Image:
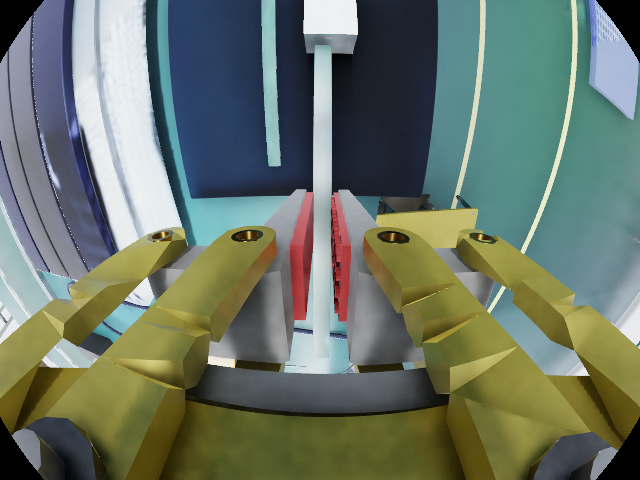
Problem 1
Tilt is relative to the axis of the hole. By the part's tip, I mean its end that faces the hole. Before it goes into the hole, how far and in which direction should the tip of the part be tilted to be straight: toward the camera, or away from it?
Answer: 7° toward the camera
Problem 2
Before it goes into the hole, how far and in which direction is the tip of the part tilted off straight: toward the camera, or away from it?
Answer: 7° away from the camera
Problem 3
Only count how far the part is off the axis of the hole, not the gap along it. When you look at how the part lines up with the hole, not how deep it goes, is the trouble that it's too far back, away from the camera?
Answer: Yes
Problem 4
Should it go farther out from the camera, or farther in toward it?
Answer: Farther in toward the camera, 4.8 mm.
